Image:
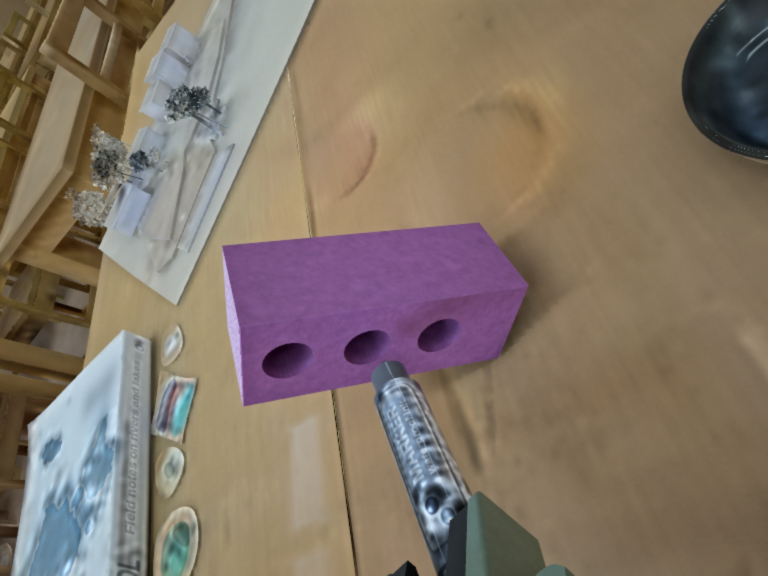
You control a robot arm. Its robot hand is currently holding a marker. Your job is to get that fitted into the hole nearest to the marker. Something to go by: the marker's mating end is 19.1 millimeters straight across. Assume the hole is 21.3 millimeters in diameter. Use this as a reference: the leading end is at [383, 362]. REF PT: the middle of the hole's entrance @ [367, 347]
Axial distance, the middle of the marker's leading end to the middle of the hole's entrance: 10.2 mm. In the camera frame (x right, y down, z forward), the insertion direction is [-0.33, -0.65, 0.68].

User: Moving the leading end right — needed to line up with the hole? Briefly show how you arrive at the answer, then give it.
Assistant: Leading end at [383, 362], hole at [367, 347]
Gap along the axis ≈ 10.2 mm
Pushed straight in, it lands at [375, 344]
Its miss has a component of 8.2 px right
Scale that way ≈ 2.34 px/mm
Offset = 8.2 / 2.34 = 3.5 mm
=> no
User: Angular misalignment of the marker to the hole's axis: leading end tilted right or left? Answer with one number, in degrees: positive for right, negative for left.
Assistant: 1
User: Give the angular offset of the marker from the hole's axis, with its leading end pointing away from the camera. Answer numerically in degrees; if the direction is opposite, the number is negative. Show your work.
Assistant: Leading end at [383, 362]
50 mm back along its center line: [423, 458]
If it were straight, that would be at [430, 468]
The difference has a component of 10.0 px closer to the camera
At about 1.26 px/mm, that's 10.0 / 1.26 = 7.9 mm
Its back end leans asin(7.9 / 50) = 9° that way, so its leading end points farther from the camera
=> 9
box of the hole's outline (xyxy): [343, 330, 391, 364]
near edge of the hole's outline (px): [361, 333]
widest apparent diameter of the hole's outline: 50 px
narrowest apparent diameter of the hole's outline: 30 px
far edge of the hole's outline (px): [373, 361]
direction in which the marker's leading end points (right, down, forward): [-0.28, -0.55, 0.79]
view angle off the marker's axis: 45°
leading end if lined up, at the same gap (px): [375, 365]
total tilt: 9°
